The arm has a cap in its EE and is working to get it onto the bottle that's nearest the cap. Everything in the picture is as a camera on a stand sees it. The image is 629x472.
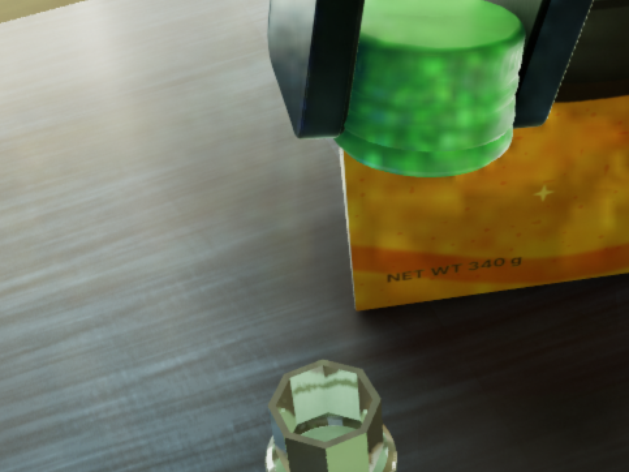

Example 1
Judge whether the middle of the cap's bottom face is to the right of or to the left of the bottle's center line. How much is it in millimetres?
17.7 mm right
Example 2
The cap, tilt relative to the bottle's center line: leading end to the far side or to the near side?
near side
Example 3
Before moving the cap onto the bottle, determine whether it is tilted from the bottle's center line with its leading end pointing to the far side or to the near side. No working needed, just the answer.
near side
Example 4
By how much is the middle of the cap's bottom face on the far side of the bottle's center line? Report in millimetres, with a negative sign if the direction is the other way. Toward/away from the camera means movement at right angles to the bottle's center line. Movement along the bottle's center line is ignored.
3.1
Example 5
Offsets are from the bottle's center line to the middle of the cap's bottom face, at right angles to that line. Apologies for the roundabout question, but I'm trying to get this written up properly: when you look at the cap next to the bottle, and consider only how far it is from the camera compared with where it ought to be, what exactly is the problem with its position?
It's too far from the camera
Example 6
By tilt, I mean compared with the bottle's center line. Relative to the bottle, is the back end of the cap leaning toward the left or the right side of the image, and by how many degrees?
Toward the right side, 6 degrees
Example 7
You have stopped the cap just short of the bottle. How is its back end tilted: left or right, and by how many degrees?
Right, 6°
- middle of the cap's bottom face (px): [418, 141]
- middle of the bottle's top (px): [324, 402]
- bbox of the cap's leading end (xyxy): [330, 106, 507, 182]
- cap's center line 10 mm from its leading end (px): [425, 75]
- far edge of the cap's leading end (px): [410, 106]
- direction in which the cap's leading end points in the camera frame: [0.00, 0.83, 0.56]
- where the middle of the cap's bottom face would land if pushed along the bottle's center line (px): [420, 383]
